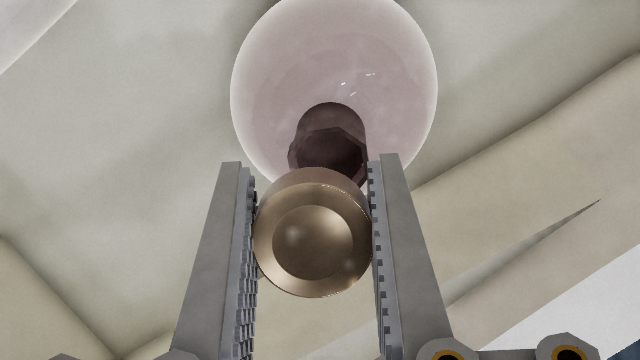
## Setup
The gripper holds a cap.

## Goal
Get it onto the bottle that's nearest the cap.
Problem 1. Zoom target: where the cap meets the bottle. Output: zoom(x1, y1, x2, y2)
zoom(210, 60, 470, 320)
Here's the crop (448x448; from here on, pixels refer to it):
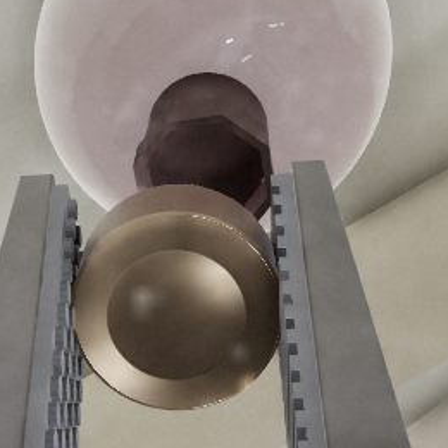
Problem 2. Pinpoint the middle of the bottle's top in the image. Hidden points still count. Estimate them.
(204, 182)
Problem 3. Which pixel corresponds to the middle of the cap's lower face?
(179, 278)
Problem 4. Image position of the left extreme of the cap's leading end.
(80, 270)
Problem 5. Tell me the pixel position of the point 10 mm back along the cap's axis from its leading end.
(177, 303)
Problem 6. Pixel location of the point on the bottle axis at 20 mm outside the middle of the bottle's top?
(201, 232)
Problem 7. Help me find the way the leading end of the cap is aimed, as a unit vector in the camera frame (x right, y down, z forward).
[0.01, -0.29, 0.96]
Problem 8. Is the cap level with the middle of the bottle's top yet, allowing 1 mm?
no
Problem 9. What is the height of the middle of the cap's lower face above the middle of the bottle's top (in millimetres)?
22.4 mm
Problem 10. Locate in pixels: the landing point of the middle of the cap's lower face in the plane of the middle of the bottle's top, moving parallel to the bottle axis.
(185, 217)
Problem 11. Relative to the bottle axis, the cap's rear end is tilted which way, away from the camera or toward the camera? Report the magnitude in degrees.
toward, 6°
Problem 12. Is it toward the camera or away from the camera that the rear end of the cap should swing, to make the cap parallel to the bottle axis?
away
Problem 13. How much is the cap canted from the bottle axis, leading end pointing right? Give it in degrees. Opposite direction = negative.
-1
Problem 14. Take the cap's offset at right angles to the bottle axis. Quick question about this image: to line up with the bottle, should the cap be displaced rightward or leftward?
It should be displaced rightward.
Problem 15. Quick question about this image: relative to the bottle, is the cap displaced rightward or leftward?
It's displaced leftward.
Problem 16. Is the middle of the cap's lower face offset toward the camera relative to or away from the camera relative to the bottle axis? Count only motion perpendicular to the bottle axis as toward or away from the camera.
away
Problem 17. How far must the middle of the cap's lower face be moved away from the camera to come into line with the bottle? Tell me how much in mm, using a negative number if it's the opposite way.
-6.5
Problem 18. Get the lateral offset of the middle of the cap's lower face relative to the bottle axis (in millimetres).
7.0 mm
